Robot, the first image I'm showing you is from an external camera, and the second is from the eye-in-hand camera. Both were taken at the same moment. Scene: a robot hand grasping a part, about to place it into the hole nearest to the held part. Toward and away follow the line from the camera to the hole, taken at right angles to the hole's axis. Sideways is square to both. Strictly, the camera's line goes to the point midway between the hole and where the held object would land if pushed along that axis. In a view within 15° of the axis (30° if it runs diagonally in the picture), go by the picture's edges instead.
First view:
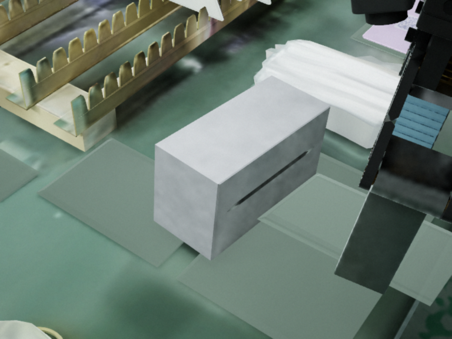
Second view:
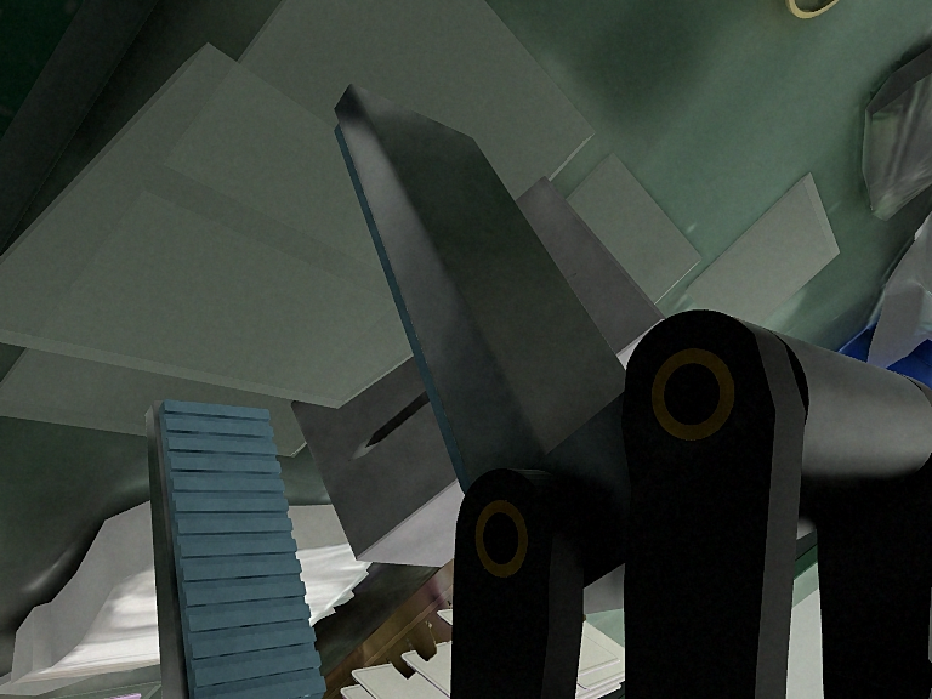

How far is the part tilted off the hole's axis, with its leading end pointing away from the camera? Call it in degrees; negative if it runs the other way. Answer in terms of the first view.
-1
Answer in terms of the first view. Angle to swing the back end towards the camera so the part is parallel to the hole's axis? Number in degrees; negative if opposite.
1
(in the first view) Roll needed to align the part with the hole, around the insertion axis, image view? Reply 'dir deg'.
ccw 8
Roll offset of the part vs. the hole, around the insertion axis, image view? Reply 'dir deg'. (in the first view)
cw 8
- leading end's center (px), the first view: (289, 194)
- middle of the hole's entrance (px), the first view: (273, 177)
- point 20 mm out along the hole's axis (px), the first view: (303, 194)
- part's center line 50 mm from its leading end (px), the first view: (374, 234)
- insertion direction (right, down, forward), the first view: [-0.76, -0.46, 0.46]
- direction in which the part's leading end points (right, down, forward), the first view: [-0.81, -0.38, 0.44]
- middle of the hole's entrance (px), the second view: (457, 371)
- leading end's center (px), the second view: (431, 342)
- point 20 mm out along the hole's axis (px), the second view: (414, 348)
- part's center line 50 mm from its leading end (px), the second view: (279, 285)
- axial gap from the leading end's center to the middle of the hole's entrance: 12.4 mm
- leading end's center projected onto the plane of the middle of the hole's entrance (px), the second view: (456, 357)
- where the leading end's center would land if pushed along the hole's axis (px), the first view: (270, 183)
